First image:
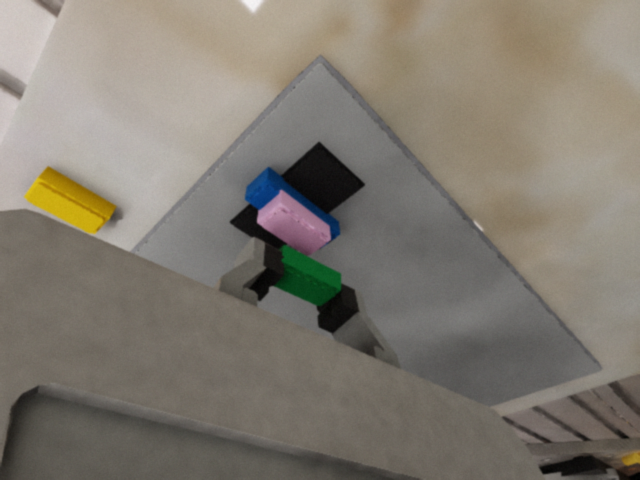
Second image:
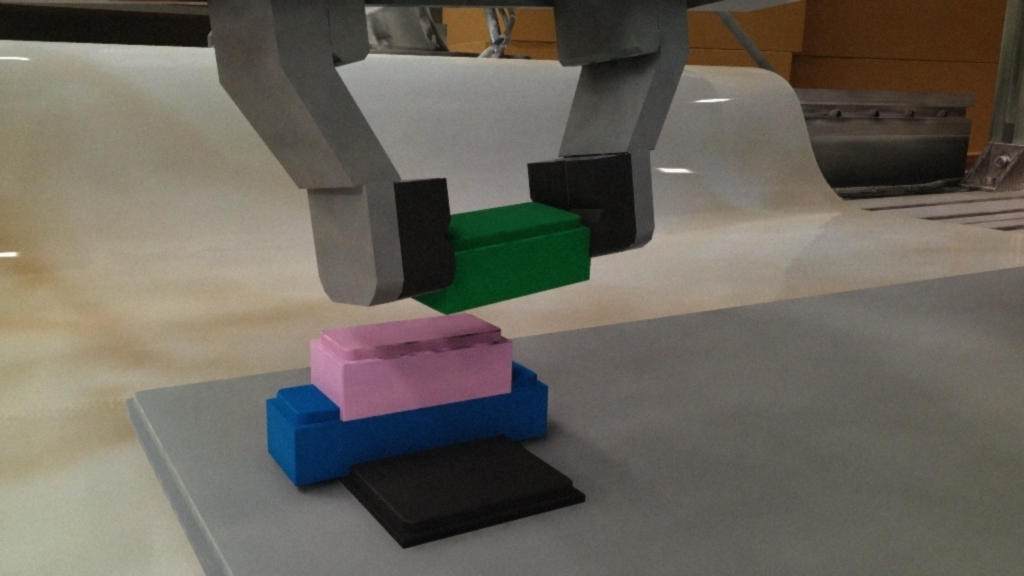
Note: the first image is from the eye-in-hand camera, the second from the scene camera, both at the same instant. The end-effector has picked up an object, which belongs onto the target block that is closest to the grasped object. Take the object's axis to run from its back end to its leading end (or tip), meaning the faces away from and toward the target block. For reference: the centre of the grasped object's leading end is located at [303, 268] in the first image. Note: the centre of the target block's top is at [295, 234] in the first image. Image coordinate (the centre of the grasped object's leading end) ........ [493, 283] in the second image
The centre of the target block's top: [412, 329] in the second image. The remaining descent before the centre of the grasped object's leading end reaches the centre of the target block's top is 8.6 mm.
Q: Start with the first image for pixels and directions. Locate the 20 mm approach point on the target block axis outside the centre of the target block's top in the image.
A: [294, 267]
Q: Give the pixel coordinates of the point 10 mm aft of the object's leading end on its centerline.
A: [302, 285]
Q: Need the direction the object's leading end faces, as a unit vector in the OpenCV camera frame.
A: [0.05, -0.73, 0.69]
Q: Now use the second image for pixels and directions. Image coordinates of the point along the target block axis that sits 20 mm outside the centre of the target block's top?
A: [412, 217]
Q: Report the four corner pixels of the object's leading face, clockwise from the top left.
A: [390, 288], [531, 258], [590, 279], [446, 315]
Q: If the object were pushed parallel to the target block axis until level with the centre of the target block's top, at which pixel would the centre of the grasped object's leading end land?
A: [492, 331]
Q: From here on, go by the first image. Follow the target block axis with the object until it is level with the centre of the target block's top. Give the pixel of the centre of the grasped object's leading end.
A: [303, 254]
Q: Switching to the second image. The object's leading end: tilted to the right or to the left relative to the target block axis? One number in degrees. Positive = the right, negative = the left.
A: -0.5
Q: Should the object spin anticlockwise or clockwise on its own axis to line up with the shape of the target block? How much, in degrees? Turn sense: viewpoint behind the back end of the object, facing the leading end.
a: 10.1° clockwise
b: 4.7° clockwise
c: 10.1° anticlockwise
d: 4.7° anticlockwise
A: a
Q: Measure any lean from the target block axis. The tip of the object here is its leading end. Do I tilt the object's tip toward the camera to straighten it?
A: Yes.
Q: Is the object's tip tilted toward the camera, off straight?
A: No.
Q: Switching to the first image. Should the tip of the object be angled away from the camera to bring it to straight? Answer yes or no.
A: yes
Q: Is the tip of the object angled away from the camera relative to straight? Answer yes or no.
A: no
